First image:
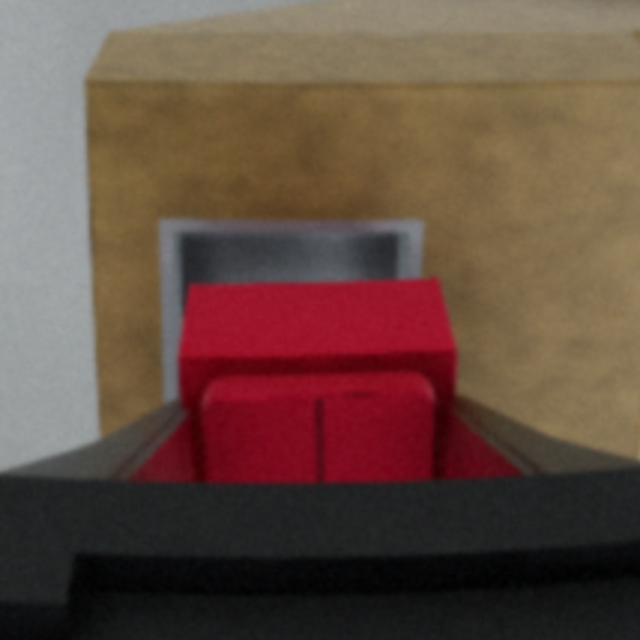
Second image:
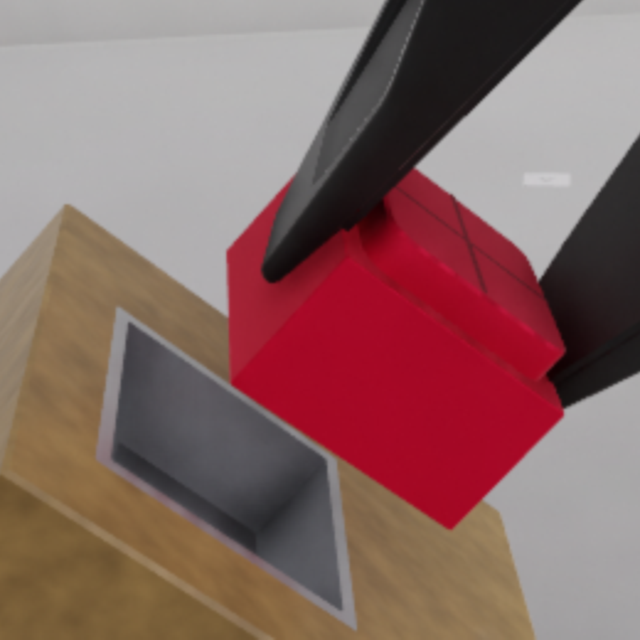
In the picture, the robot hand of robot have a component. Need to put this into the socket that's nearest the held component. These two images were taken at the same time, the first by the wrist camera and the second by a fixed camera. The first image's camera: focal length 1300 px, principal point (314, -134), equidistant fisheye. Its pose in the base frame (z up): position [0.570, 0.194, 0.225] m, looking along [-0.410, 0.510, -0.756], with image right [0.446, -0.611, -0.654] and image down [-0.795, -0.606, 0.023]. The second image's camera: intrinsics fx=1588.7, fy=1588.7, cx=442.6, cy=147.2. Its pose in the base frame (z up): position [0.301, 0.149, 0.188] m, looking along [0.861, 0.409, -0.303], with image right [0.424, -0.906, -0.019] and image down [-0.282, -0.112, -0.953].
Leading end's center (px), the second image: (332, 384)
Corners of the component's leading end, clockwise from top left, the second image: (225, 250), (416, 384), (450, 532), (228, 385)
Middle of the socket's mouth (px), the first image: (290, 336)
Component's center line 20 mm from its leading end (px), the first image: (320, 471)
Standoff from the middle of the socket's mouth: 15 mm
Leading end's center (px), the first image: (316, 386)
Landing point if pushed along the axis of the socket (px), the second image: (250, 472)
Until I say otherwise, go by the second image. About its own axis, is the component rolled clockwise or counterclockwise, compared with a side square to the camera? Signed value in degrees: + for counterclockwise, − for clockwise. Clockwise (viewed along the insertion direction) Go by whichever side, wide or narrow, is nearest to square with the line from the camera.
24
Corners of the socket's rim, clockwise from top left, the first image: (172, 231), (409, 232), (400, 430), (178, 430)
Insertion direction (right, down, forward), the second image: [-0.67, 0.72, 0.18]
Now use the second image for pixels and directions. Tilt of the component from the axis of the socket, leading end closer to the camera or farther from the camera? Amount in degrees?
Farther, 1 deg
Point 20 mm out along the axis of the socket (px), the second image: (339, 341)
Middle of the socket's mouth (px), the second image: (230, 459)
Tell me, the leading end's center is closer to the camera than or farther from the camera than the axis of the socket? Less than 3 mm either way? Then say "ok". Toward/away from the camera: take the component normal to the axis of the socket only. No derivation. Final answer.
ok
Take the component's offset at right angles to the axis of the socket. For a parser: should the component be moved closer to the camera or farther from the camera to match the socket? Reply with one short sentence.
It should be moved closer to the camera.
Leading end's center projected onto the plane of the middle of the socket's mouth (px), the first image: (312, 335)
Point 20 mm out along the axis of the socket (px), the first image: (292, 405)
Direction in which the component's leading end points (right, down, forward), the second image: [-0.66, 0.72, 0.21]
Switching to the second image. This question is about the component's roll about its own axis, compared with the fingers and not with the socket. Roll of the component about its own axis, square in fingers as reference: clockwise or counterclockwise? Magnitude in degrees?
Counterclockwise, 1 deg
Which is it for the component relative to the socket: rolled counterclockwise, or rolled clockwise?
Counterclockwise
